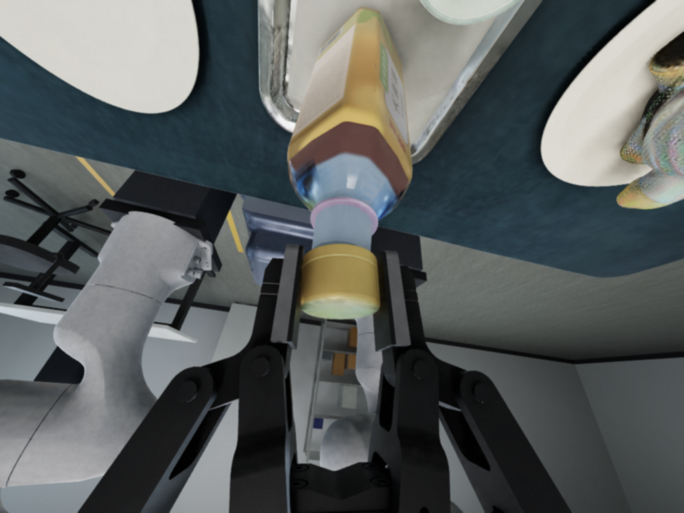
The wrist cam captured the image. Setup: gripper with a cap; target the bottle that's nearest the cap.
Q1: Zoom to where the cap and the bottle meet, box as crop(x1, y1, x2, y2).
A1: crop(280, 220, 400, 340)
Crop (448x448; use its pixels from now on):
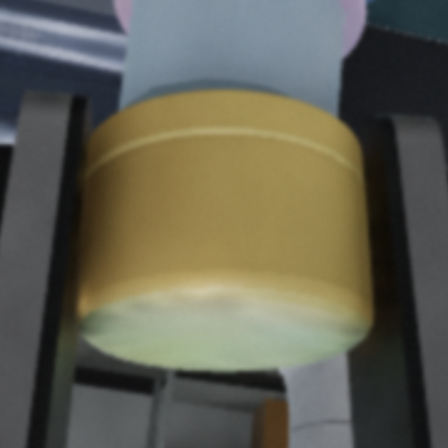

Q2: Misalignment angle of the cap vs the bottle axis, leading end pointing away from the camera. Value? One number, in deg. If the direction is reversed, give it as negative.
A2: -1

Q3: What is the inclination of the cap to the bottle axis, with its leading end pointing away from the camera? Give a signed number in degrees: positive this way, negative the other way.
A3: -1

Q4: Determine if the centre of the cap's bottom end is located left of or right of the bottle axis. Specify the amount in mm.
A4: 0.0 mm

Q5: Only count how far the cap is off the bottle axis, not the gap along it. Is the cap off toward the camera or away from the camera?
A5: toward the camera

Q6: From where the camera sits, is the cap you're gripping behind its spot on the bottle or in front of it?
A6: In front
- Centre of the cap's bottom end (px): (223, 160)
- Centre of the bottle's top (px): (225, 141)
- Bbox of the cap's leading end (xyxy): [86, 87, 361, 215]
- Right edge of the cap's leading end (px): (358, 164)
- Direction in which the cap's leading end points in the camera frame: [0.00, -0.87, 0.48]
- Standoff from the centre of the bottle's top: 4.6 mm
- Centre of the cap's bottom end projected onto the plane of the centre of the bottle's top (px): (227, 127)
